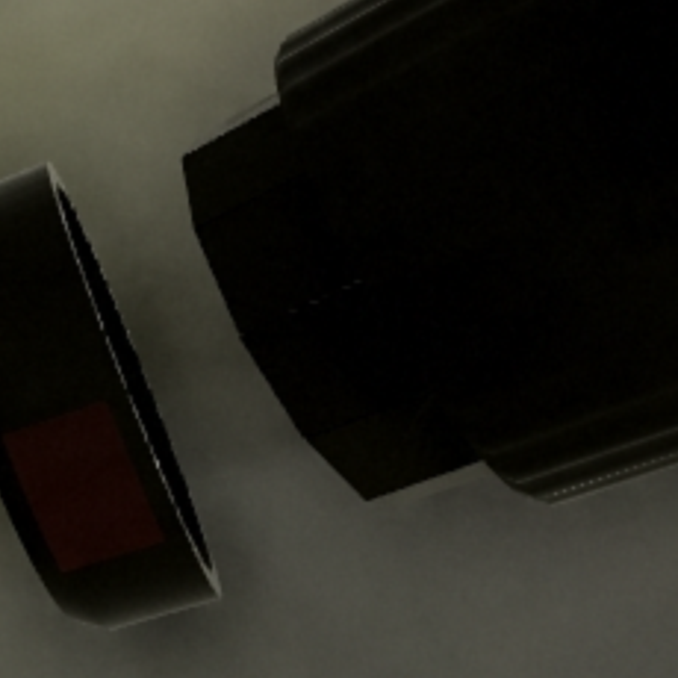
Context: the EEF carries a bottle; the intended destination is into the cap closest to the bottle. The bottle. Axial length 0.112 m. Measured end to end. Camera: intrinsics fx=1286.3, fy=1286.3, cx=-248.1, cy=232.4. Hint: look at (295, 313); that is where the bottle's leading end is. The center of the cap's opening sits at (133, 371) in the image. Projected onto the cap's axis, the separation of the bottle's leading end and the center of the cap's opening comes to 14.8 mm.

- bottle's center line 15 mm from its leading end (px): (468, 235)
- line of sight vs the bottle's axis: 76°
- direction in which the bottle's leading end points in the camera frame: [-0.71, 0.45, 0.54]
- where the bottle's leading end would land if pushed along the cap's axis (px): (132, 369)
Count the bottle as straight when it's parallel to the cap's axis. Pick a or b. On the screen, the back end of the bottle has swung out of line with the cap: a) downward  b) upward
b
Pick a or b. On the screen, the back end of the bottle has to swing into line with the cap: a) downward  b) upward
a
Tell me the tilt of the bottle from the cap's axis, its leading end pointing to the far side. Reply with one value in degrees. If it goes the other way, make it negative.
19
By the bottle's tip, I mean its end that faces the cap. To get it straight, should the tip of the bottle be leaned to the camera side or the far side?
Lean it 19° to the camera side.
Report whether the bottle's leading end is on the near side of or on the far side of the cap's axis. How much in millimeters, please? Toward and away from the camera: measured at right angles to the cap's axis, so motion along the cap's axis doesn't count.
Hard to tell from this view: somewhere between 18 mm to the near side and 5 mm to the far side. A closer look or another angle would help.
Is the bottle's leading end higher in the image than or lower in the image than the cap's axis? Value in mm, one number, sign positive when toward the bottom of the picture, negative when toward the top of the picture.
0
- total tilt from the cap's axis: 19°
